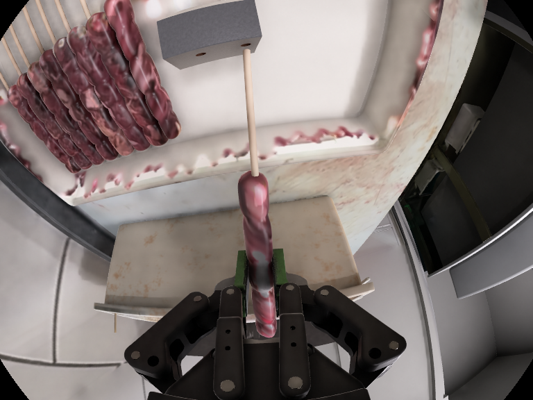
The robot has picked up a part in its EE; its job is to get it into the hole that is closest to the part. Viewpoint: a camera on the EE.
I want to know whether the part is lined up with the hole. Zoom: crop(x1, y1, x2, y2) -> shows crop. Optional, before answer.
crop(180, 10, 280, 110)
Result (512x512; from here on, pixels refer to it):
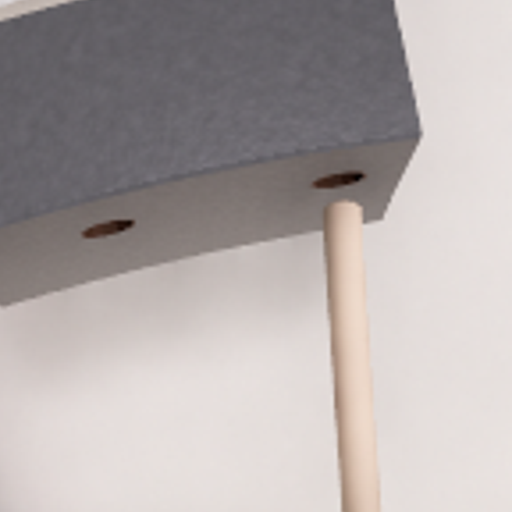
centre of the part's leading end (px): [341, 205]
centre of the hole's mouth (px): [339, 180]
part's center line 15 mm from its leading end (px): [349, 331]
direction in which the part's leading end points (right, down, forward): [-0.06, -0.94, -0.33]
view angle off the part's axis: 69°
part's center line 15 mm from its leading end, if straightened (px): [366, 332]
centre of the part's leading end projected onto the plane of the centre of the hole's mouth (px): [336, 180]

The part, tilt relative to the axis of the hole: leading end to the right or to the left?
right

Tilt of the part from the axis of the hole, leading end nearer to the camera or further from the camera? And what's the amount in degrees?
8° further

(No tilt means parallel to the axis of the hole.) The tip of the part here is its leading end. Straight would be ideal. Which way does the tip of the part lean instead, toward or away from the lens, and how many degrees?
Away from the lens, 8°
